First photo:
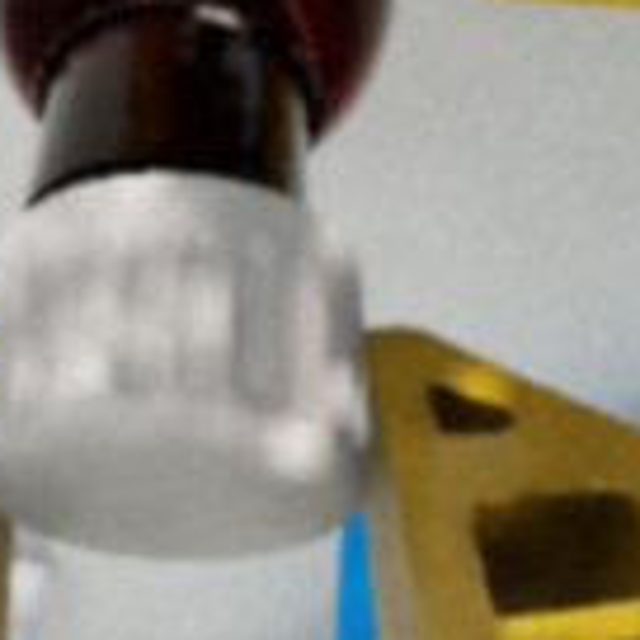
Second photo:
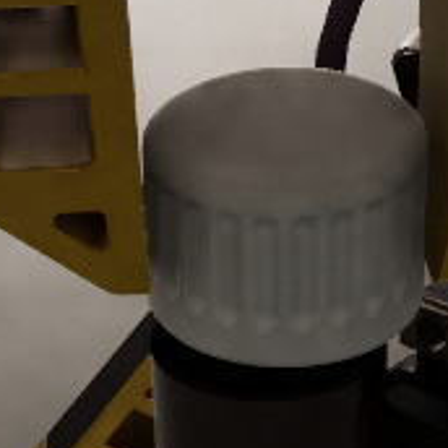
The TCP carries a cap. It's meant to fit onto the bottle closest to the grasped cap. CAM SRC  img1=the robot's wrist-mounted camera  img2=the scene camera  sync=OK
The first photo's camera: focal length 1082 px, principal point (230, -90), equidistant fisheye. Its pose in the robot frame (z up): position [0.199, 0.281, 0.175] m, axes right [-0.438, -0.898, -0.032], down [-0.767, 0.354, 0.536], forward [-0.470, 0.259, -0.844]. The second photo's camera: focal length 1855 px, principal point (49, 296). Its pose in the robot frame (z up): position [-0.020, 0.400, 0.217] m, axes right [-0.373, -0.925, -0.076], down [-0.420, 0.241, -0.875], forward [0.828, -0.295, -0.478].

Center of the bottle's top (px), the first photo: (162, 258)
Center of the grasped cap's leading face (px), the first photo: (179, 282)
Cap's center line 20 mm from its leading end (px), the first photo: (166, 508)
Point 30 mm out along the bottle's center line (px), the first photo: (131, 576)
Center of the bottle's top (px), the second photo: (267, 339)
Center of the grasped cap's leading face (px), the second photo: (283, 287)
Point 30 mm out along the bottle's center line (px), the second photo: (261, 81)
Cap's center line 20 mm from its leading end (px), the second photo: (283, 125)
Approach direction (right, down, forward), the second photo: [0.08, 0.88, 0.48]
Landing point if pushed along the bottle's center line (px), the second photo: (284, 325)
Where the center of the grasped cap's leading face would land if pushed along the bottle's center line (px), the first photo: (183, 238)
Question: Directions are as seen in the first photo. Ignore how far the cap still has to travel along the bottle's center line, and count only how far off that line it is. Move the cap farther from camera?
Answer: Yes
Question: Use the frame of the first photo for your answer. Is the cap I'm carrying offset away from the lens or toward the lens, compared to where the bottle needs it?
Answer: It's offset toward the lens.
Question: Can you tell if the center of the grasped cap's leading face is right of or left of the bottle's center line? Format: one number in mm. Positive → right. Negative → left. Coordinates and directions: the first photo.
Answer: 1.6
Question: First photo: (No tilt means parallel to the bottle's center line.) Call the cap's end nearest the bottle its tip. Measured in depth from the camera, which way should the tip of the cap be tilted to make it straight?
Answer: Away from the camera
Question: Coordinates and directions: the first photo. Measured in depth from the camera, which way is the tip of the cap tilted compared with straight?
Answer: Toward the camera
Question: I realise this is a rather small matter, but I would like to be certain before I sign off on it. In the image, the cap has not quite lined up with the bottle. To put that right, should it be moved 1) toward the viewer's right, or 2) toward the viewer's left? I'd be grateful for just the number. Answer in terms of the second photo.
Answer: 2
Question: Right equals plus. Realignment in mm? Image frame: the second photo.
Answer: -1.8 mm
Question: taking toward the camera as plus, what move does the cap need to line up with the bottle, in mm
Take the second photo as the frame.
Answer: +2.9 mm
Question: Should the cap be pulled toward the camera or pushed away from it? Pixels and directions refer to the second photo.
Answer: pulled
